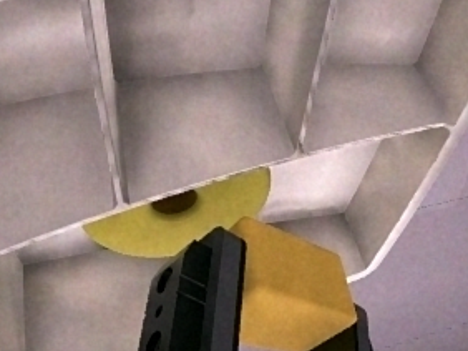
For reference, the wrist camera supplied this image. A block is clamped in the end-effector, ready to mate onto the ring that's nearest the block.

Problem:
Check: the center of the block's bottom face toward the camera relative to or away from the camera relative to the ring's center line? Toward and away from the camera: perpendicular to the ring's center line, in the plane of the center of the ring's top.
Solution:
Toward
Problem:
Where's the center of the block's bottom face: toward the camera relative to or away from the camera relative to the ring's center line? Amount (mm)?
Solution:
Toward, 11.1 mm
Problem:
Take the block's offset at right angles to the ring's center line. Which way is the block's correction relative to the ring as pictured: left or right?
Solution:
Left
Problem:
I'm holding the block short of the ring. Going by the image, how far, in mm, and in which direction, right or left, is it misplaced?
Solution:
23.3 mm, right
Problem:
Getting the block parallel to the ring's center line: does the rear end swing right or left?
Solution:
Right
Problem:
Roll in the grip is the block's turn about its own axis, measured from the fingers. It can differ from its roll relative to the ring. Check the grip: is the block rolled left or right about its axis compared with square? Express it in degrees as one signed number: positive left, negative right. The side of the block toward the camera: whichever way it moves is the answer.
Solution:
2
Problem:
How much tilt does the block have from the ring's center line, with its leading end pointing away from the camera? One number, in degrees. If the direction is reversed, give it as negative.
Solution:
5
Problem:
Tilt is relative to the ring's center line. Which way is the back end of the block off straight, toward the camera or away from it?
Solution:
Toward the camera, by 5°.
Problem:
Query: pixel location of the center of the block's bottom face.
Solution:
[267, 257]
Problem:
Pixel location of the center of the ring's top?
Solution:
[175, 205]
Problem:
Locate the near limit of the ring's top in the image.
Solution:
[153, 139]
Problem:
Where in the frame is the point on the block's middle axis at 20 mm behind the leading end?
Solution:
[280, 320]
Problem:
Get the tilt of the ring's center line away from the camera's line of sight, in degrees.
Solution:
53 degrees
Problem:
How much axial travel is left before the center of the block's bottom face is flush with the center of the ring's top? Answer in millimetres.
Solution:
32.9 mm
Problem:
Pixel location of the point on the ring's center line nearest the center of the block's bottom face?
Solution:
[192, 294]
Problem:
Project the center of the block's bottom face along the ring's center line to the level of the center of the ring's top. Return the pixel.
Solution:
[242, 167]
